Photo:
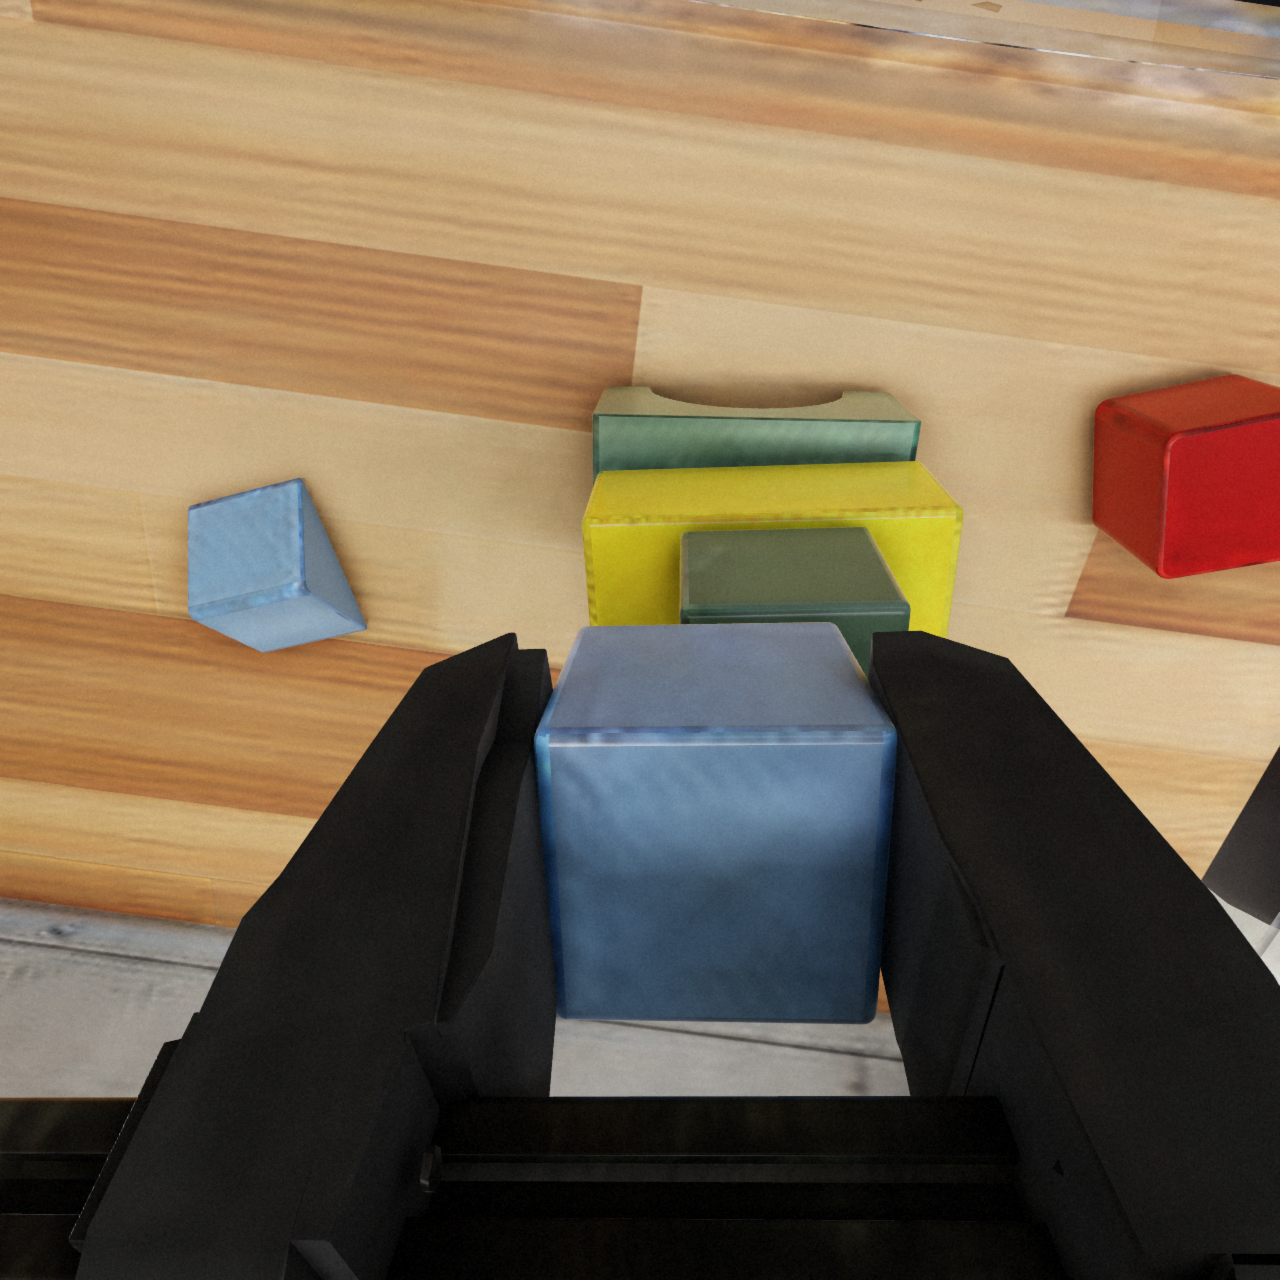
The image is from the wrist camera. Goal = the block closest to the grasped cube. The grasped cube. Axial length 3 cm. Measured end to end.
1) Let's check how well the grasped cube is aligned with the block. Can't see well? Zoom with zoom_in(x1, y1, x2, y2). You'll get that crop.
zoom_in(200, 390, 950, 1140)
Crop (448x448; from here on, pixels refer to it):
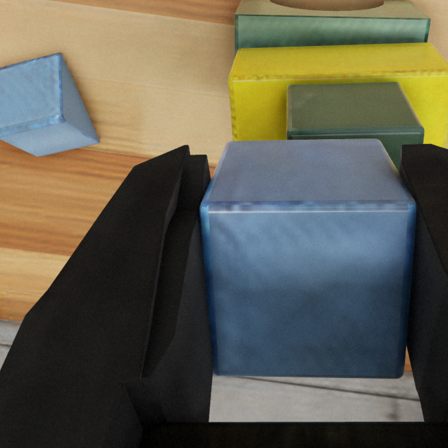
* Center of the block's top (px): (353, 189)
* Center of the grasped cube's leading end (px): (302, 208)
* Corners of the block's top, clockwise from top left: (285, 130), (427, 127), (414, 241), (289, 242)
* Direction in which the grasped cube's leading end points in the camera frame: [0.05, -0.31, 0.95]
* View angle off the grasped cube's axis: 24°
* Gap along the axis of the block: 14 mm
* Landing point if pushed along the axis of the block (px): (301, 172)
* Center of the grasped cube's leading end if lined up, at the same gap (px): (361, 226)
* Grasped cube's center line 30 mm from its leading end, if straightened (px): (306, 324)

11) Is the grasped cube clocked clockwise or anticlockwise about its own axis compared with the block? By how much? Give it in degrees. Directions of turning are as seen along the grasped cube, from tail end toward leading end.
Clockwise, 1°

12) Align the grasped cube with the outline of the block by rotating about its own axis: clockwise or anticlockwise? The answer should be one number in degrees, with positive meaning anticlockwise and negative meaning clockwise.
1

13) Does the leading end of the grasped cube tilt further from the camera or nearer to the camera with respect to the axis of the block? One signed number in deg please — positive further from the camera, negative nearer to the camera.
9

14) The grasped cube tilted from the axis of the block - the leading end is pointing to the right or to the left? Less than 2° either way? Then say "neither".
neither

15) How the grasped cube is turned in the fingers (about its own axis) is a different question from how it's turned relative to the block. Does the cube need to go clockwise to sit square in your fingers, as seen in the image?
No

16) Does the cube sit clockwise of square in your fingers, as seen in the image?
Yes

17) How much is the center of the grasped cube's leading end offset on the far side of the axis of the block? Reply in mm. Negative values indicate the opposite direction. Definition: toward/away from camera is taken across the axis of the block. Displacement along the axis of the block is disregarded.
-6

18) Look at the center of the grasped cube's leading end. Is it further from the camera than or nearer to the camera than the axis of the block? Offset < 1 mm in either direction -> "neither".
Nearer

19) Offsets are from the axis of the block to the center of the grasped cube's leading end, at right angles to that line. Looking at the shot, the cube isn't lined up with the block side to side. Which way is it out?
Left

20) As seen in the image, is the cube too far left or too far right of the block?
Too far left
